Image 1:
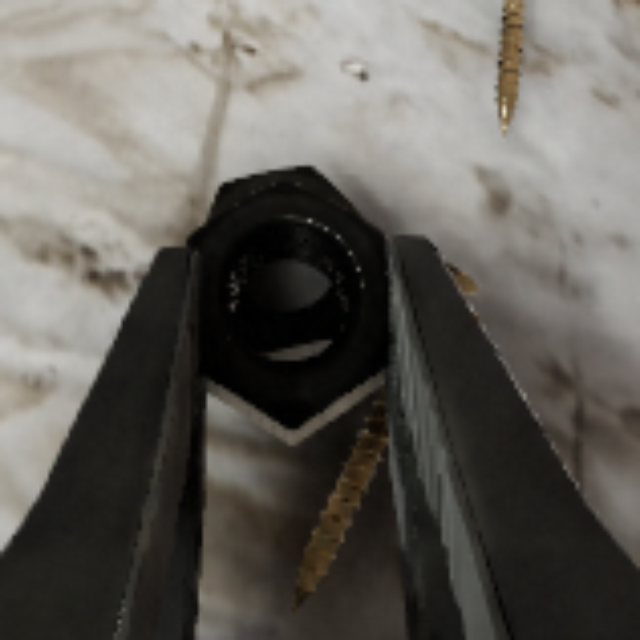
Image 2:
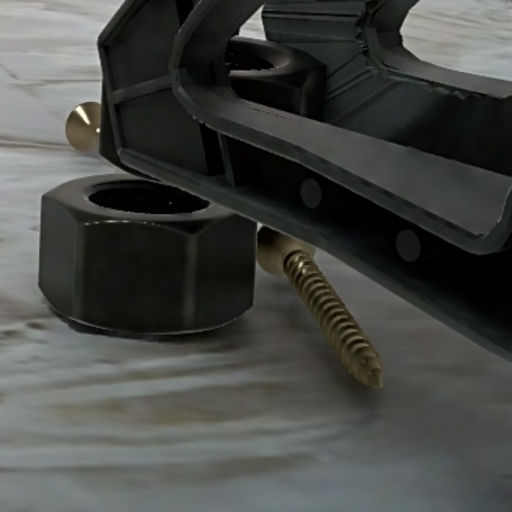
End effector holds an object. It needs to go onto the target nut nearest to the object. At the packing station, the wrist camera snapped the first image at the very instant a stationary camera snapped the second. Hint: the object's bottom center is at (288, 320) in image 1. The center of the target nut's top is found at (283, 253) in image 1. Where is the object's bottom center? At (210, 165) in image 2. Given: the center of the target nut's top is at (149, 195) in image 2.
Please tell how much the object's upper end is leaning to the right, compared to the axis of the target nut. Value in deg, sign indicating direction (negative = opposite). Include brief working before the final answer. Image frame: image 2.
Bottom at (210, 165)
10 mm back along its center line: (215, 70)
If it were straight, that would be at (214, 70)
The difference has a component of 1.5 px to the right
At about 9.72 px/mm, that's 1.5 / 9.72 = 0.2 mm
Its upper end leans asin(0.2 / 10) = 1° that way, so its bottom points to the left
=> 1

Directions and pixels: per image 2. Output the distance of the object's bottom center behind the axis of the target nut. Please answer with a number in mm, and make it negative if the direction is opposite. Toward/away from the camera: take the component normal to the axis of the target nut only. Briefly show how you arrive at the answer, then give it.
Image 2: bottom at (210, 165), target nut at (149, 195)
Image 1: bottom at (288, 320), target nut at (283, 253)
Let g be the gap along the axis, d the offset away from image 2's camera, and s the offset to the right in image 2
s ≈ 6.3 mm
In image 2 it looks 3.5 mm out along the axis: 0.97 g + 0.25 d = 3.5
In image 1 it looks 0.5 mm across the axis (right is positive): 0.67 d + 0.74 s = 0.5
Solving: g = 5.2 mm, d = -6.2 mm
=> -6.2

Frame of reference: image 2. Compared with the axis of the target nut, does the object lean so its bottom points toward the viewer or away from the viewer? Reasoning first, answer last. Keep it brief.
Bottom at (210, 165)
10 mm back along its center line: (215, 70)
If it were straight, that would be at (214, 70)
The difference has a component of 0.6 px toward the viewer
At about 1.85 px/mm, that's 0.6 / 1.85 = 0.3 mm
Its upper end leans asin(0.3 / 10) = 2° that way, so its bottom points away from the viewer
=> Away
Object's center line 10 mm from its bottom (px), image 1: (287, 297)
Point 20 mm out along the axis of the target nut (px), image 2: (156, 11)
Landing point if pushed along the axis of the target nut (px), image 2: (207, 214)
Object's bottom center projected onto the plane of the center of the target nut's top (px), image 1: (288, 333)
